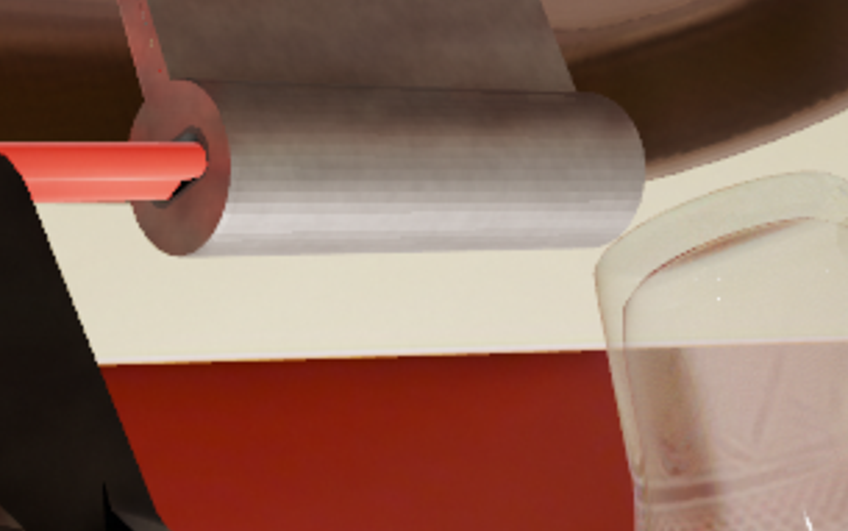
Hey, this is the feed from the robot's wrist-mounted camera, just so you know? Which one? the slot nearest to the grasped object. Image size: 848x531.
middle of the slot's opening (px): (176, 167)
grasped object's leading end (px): (178, 171)
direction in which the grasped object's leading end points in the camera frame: [0.74, 0.02, 0.67]
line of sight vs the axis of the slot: 54°
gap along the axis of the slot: 3.0 mm
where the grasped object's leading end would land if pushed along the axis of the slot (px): (209, 171)
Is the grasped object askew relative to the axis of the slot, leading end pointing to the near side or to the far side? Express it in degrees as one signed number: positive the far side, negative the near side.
8
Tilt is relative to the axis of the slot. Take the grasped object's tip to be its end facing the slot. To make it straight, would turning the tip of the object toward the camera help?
Yes
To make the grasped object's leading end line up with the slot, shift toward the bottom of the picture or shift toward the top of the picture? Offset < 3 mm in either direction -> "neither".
neither
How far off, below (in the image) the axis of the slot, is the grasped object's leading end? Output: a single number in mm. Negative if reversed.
0.3
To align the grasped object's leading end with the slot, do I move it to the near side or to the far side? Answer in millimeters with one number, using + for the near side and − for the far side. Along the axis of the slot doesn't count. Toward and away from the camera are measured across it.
-4.3
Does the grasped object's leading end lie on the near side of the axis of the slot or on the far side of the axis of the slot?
near side
